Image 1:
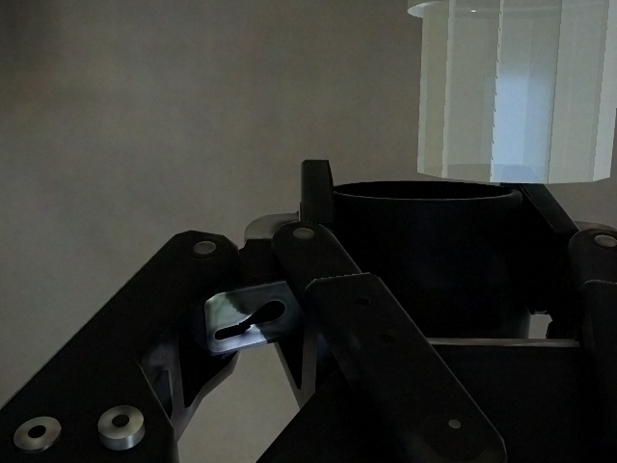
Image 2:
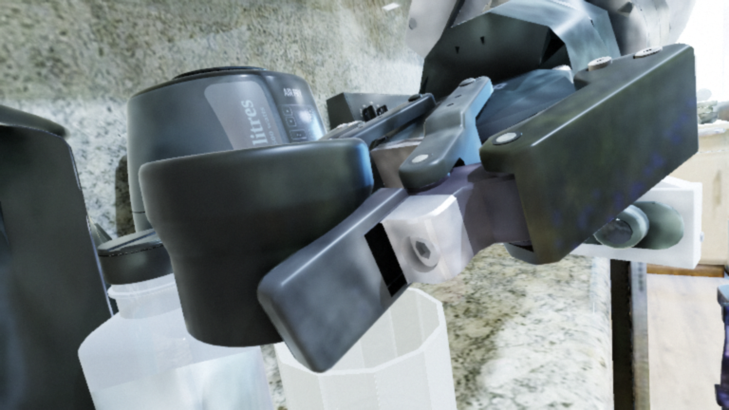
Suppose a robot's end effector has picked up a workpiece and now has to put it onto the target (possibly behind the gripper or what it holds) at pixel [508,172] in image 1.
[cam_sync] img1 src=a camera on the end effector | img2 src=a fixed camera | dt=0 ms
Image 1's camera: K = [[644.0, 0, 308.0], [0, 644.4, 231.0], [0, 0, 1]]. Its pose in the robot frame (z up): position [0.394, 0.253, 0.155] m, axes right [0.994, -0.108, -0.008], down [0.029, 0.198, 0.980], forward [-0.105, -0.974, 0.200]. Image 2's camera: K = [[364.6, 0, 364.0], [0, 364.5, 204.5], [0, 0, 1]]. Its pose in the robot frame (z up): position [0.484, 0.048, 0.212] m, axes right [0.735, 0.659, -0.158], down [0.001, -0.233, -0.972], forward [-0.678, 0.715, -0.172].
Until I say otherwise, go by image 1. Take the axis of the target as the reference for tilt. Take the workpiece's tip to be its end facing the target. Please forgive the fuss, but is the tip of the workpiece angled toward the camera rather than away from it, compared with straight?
No

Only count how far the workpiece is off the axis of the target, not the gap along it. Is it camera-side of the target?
No.

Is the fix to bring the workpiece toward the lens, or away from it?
Toward the lens, 4.6 mm.

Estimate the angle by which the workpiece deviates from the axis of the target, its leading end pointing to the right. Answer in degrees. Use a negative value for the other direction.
-1

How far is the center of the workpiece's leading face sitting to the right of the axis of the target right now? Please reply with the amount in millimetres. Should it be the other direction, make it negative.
-19.8

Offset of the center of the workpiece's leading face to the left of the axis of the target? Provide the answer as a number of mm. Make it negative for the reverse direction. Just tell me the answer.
19.8
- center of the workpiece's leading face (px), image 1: [420, 188]
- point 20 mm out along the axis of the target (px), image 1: [502, 258]
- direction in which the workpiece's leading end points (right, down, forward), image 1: [-0.01, -0.99, -0.17]
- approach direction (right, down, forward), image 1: [0.01, -0.98, -0.20]
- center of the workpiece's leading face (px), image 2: [284, 299]
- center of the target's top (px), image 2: [359, 320]
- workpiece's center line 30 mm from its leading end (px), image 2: [265, 185]
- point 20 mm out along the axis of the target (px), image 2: [345, 240]
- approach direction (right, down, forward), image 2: [0.16, 0.97, 0.17]
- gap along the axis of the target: 5.1 mm
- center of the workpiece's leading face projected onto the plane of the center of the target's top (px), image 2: [288, 317]
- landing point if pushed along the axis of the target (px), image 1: [421, 167]
